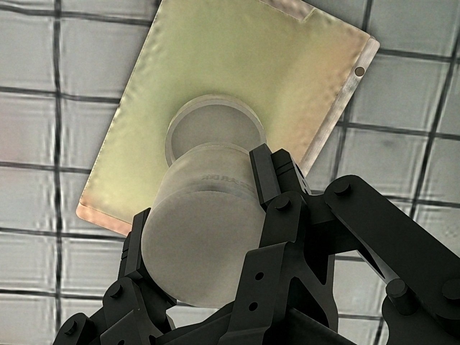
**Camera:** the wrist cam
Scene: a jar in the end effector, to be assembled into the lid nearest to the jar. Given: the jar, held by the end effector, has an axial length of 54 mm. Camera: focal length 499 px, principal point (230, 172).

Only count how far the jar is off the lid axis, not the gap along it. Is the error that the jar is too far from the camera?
Yes

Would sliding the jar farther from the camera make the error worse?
Yes

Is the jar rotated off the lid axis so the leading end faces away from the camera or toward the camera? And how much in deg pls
2° toward

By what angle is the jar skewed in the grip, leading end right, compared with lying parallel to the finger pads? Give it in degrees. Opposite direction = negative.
0

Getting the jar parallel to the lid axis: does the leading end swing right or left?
left

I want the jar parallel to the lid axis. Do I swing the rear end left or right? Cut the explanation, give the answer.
right

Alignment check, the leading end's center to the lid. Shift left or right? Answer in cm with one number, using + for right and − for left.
0.0
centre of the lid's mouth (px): (216, 149)
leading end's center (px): (218, 187)
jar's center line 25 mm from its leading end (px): (215, 213)
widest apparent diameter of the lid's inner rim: 93 px
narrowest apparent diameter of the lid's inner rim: 87 px
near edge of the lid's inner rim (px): (213, 104)
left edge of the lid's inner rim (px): (169, 152)
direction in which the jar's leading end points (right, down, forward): [0.03, -0.39, 0.92]
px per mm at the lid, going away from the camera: 2.1
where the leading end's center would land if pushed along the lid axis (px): (218, 173)
